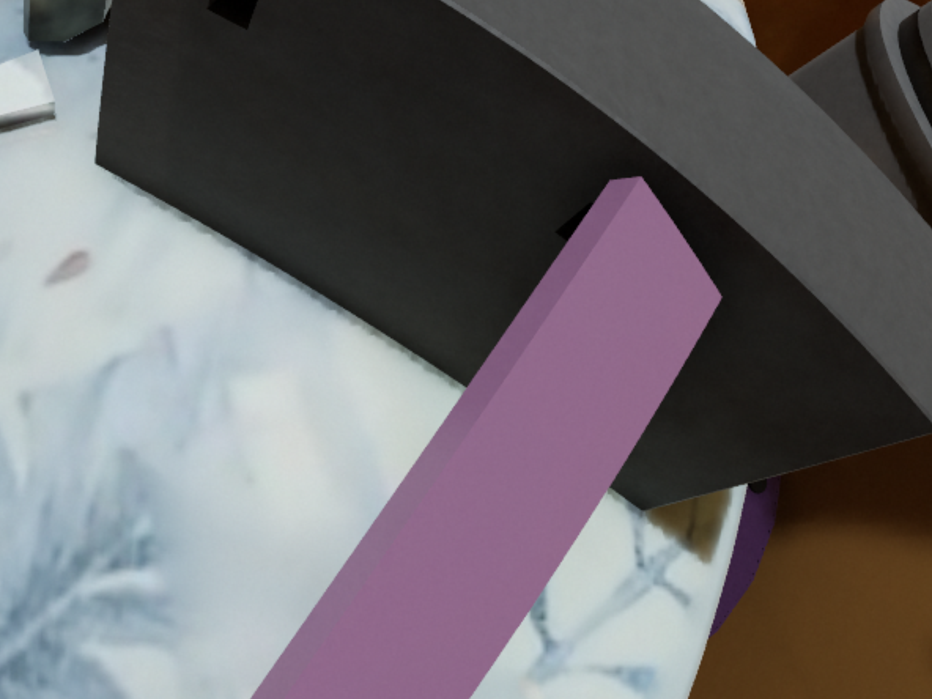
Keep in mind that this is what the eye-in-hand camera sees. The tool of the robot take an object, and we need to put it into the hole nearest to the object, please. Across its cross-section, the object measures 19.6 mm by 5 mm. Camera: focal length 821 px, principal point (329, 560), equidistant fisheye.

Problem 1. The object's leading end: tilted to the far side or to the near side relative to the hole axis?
near side
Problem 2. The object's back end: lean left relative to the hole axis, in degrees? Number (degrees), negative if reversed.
+10
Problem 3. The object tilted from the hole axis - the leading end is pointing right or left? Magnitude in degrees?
right, 10°
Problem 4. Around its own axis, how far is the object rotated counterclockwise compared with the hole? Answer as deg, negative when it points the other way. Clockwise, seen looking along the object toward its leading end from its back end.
-19
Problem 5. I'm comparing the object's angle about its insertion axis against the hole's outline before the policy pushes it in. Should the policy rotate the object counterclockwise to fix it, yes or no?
Yes.
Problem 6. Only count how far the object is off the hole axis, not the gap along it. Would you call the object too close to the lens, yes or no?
Yes
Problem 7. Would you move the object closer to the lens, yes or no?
No
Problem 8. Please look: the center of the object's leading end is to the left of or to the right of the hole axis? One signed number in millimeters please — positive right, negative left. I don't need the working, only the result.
+2.3
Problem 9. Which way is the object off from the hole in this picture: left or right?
right
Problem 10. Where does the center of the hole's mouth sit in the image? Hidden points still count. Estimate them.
(639, 269)
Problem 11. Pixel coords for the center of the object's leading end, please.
(668, 239)
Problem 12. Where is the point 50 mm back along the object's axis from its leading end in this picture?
(439, 592)
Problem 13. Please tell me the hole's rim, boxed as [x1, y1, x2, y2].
[554, 201, 721, 330]
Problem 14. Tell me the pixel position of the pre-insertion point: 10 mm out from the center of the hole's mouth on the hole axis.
(619, 321)
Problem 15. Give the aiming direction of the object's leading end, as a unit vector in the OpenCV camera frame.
[0.57, -0.82, 0.04]
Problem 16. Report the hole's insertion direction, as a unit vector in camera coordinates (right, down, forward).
[0.45, -0.86, 0.24]
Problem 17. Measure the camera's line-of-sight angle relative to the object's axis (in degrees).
56°
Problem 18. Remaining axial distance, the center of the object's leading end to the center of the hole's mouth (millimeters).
6.6 mm
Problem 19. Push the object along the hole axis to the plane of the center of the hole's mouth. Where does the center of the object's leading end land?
(680, 204)
